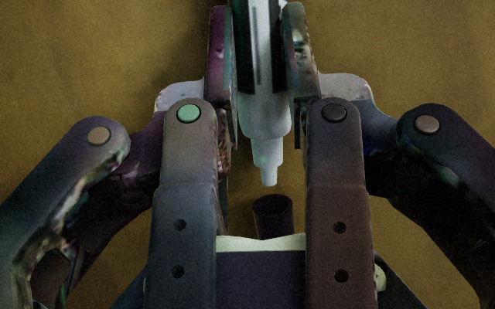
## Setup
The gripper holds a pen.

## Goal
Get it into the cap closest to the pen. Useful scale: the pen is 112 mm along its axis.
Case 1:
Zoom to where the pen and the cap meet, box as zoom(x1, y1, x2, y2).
zoom(200, 100, 350, 250)
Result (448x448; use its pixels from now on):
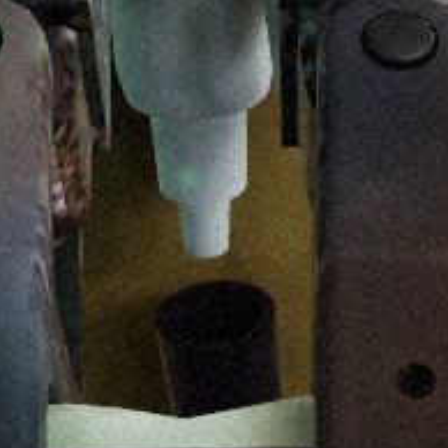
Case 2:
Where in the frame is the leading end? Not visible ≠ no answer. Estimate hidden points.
[206, 246]
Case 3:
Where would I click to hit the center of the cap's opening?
[214, 313]
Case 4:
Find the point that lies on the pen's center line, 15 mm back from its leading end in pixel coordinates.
[199, 131]
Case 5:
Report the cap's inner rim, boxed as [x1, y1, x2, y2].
[165, 286, 263, 342]
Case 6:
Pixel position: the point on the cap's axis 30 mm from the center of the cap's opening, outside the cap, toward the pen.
[182, 86]
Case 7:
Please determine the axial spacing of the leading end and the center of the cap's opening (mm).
9.4
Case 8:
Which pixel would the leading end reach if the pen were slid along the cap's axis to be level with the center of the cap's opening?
[216, 313]
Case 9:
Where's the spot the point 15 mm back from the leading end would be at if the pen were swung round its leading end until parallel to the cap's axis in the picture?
[190, 131]
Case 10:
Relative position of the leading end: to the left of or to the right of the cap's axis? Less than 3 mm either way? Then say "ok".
ok
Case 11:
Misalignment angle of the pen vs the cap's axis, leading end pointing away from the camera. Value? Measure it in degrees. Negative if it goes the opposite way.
+1
